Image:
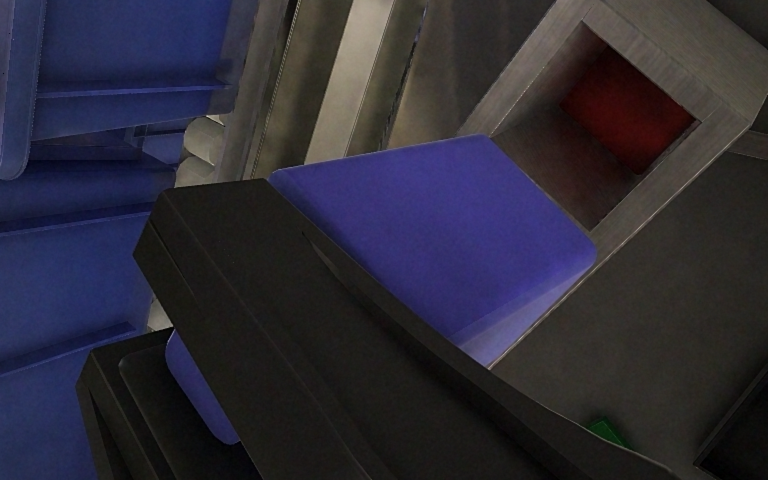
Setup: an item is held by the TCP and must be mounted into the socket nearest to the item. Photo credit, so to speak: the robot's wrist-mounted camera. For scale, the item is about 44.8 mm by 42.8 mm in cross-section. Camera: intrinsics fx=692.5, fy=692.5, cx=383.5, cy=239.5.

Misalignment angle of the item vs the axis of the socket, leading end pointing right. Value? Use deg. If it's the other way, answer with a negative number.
7
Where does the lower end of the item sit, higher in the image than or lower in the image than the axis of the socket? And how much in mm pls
19.5 mm lower
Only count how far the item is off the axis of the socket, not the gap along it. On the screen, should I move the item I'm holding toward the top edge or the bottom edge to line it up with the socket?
top
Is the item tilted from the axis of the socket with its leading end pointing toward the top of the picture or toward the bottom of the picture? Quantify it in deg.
5° down
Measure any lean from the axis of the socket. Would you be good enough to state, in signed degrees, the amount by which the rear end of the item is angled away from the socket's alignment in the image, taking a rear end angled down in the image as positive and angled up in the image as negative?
-5°
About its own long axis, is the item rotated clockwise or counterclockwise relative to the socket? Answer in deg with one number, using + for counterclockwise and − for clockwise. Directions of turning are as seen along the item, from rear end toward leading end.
1
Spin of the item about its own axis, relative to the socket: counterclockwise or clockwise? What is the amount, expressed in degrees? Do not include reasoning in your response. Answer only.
1° counterclockwise
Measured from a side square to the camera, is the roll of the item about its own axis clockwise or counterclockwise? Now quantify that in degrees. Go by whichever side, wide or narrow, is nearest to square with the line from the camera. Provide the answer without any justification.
22° counterclockwise
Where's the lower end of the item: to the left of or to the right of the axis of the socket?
Left
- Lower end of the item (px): (485, 249)
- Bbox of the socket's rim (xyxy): [487, 21, 701, 232]
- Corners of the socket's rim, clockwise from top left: (581, 21), (701, 122), (589, 232), (487, 138)
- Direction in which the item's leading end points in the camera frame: [0.61, -0.21, 0.76]
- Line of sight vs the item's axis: 33°
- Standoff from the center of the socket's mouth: 60.8 mm
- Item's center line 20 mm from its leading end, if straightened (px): (450, 277)
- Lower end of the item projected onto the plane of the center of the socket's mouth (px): (560, 188)
